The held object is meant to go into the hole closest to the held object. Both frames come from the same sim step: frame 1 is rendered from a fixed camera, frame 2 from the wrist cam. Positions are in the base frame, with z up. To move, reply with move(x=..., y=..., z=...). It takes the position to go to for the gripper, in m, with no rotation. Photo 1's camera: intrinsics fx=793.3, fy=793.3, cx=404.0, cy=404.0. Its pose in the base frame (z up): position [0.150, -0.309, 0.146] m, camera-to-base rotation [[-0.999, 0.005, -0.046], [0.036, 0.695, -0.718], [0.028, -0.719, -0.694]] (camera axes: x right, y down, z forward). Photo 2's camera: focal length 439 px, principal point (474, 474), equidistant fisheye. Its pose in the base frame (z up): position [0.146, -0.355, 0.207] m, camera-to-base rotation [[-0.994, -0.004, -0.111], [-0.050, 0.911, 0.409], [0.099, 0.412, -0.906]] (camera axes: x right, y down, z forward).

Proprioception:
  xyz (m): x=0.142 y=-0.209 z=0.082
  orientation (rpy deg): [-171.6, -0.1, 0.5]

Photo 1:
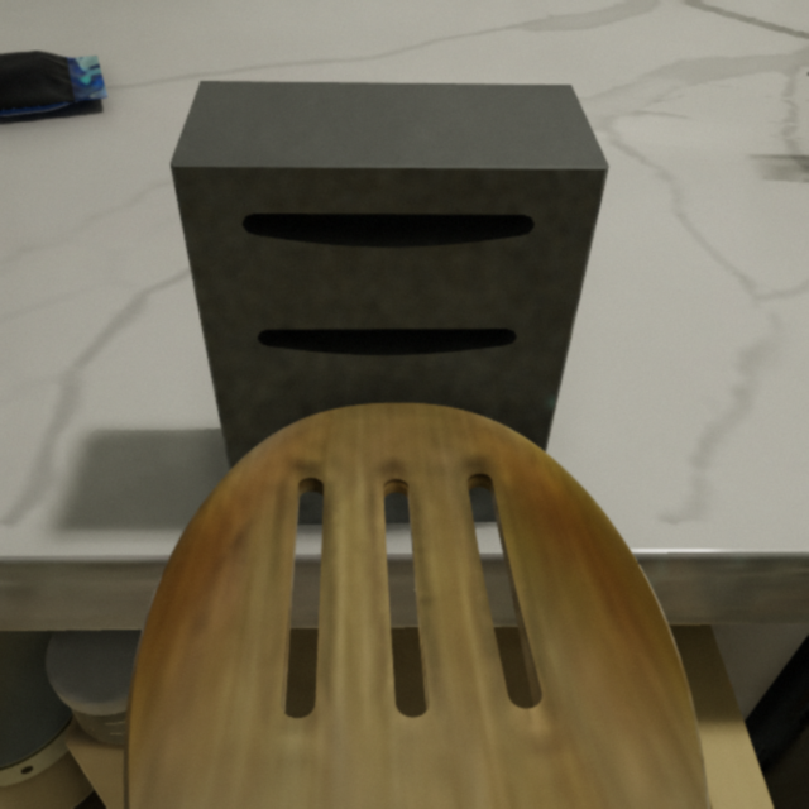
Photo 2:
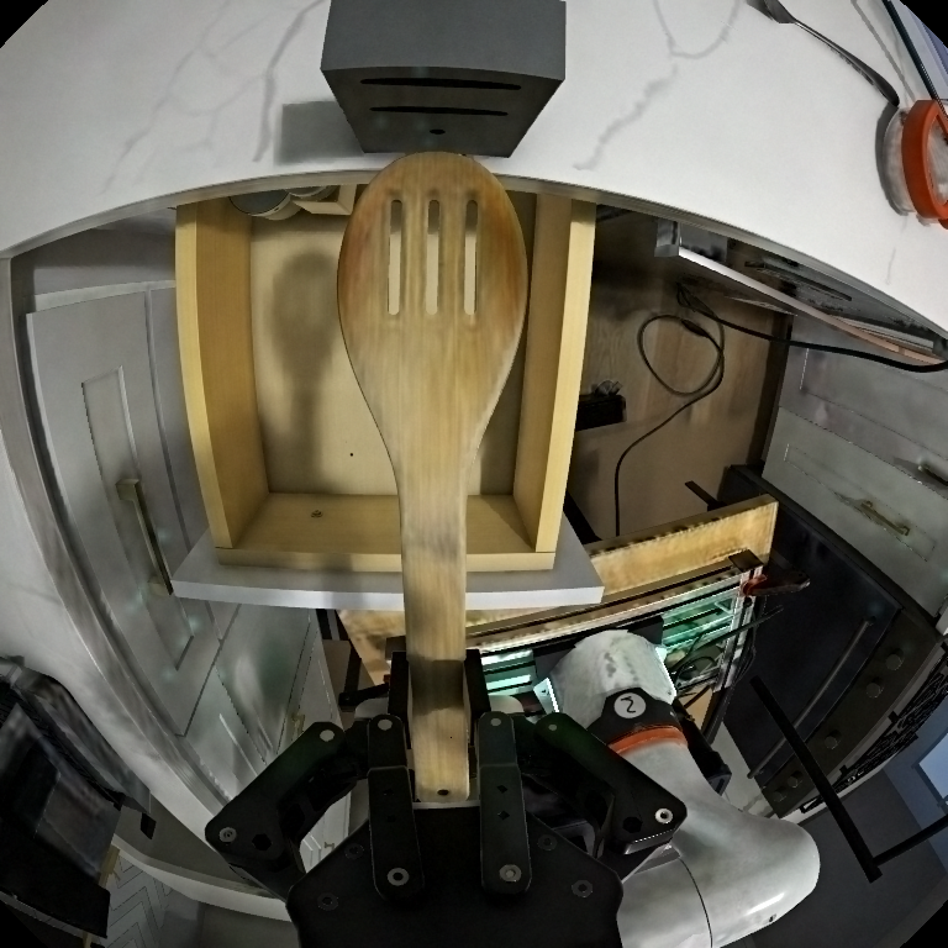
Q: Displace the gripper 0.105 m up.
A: move(x=0.142, y=-0.209, z=0.187)

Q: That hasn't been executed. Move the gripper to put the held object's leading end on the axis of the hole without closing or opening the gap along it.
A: move(x=0.142, y=-0.209, z=0.082)
